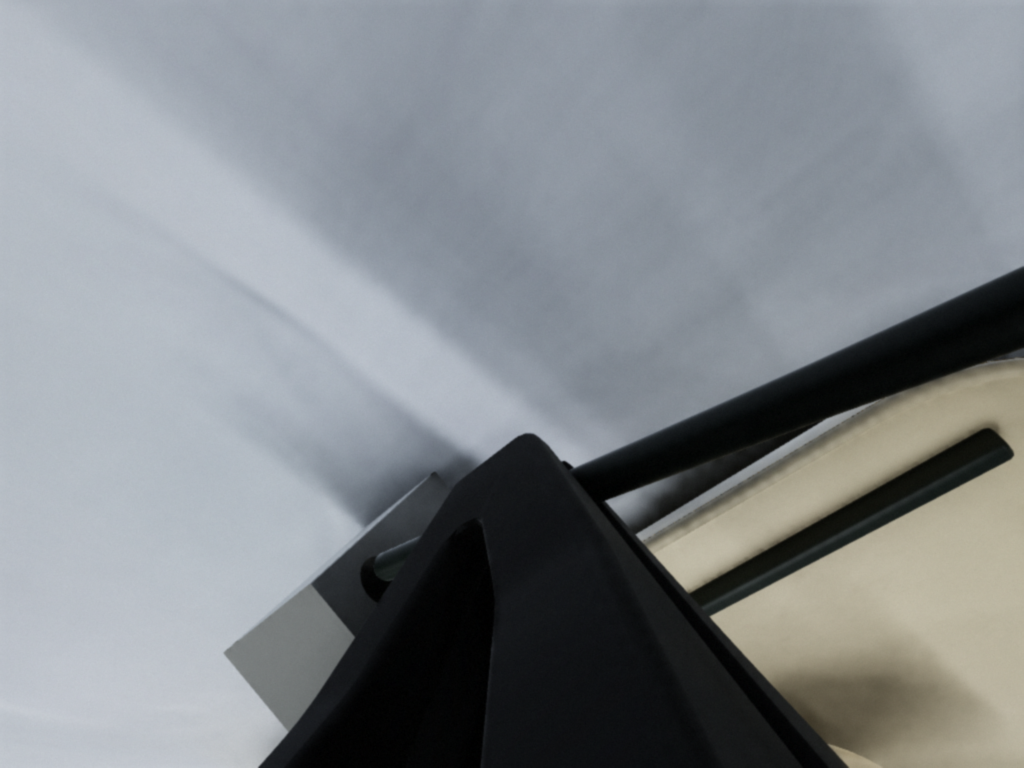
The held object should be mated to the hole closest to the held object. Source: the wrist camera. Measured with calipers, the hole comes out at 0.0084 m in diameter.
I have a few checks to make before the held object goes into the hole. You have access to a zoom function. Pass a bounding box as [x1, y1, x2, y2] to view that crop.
[300, 510, 450, 660]
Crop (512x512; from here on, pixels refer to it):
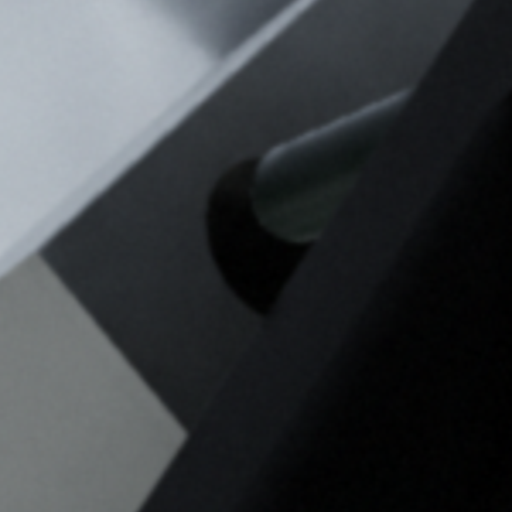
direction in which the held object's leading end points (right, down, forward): [-0.68, 0.41, 0.60]
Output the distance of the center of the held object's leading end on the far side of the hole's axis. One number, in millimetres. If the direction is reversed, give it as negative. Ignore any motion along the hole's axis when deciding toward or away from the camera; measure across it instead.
-3
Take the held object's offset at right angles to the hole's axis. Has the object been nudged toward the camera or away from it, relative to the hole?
Toward it
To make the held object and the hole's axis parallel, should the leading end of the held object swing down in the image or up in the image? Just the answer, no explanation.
down
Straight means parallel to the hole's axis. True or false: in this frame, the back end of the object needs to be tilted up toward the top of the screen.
True
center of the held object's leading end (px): (283, 197)
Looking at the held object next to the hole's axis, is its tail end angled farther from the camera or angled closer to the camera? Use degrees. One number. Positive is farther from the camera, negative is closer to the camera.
-11.7
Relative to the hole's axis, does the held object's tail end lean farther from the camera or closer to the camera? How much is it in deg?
closer, 11.7 degrees
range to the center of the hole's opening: 10.5 cm
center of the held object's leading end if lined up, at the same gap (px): (343, 193)
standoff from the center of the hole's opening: 5 mm
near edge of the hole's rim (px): (224, 281)
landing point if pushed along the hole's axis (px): (219, 245)
